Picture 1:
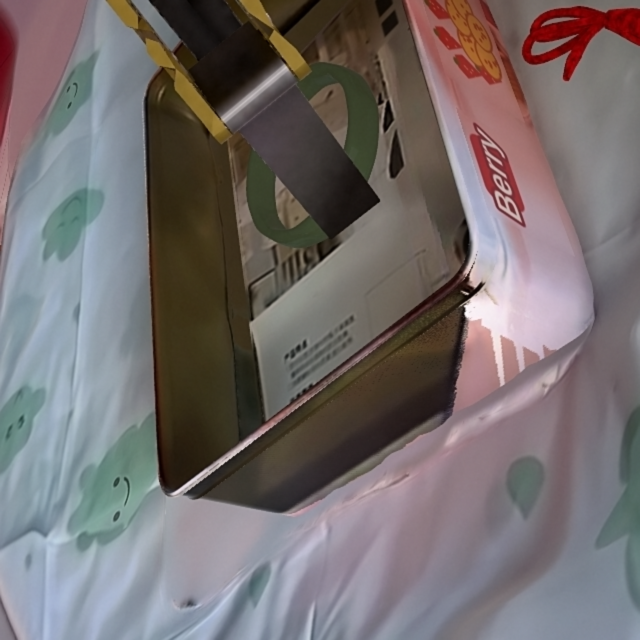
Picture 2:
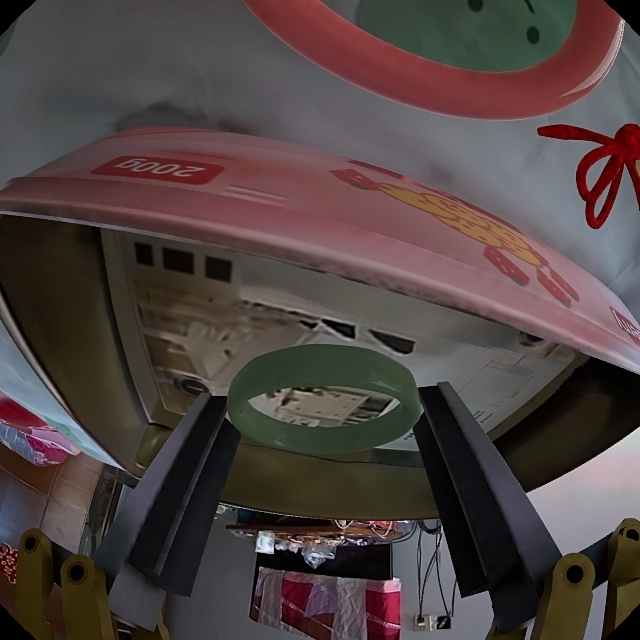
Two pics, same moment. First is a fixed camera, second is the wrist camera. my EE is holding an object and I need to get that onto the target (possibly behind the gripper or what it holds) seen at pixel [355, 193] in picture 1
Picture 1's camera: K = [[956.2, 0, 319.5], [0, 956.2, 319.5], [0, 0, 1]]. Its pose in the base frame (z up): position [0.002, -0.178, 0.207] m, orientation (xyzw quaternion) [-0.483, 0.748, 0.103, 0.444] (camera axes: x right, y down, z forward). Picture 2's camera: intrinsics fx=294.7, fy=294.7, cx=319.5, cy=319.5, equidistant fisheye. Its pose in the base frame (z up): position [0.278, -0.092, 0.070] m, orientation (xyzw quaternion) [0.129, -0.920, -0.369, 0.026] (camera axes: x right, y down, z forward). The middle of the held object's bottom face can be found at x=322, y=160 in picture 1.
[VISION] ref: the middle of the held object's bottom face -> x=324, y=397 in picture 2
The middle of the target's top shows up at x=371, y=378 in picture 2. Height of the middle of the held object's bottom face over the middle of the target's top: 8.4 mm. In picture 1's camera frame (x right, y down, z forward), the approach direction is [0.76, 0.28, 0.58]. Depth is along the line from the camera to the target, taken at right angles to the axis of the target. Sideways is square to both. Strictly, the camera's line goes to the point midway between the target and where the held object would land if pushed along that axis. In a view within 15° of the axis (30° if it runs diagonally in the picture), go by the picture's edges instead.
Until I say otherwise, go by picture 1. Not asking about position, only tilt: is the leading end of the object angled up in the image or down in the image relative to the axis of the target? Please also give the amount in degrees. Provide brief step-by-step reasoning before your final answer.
Leading end at x=322, y=160
10 mm back along its center line: x=300, y=152
If it were straight, that would be at x=301, y=150
The difference has a component of 2.3 px down in the image
At about 2.72 px/mm, that's 2.3 / 2.72 = 0.8 mm
Its back end leans asin(0.8 / 10) = 5° that way, so its leading end points up in the image
So: Up, 5°
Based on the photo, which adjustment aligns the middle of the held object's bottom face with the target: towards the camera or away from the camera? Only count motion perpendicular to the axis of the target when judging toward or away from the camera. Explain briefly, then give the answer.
Picture 1: leading end at x=322, y=160, target at x=355, y=193
Picture 2: leading end at x=324, y=397, target at x=371, y=378
Let g be the gap along the axis, d the offset away from picture 1's camera, and s the offset downward in picture 1
s ≈ -5.7 mm
In picture 1 it looks 16.8 mm out along the axis: 0.82 g + 0.57 d + 0.01 s = 16.8
In picture 2 it looks -18.2 mm across the axis (right is positive): -0.98 d + 0.18 s = -18.2
Solving: g = 8.4 mm, d = 17.5 mm
So: Towards
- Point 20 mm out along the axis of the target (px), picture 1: x=314, y=174
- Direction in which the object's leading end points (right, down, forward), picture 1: [0.79, 0.20, 0.58]
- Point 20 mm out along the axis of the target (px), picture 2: x=374, y=424
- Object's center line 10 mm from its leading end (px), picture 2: x=324, y=421
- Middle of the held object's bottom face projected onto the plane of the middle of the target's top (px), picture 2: x=324, y=378
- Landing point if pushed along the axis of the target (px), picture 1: x=338, y=168
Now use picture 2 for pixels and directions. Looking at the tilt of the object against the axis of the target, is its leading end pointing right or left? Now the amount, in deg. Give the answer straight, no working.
Left, 2°
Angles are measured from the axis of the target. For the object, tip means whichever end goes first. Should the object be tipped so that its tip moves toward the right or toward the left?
Its tip should move toward the right.
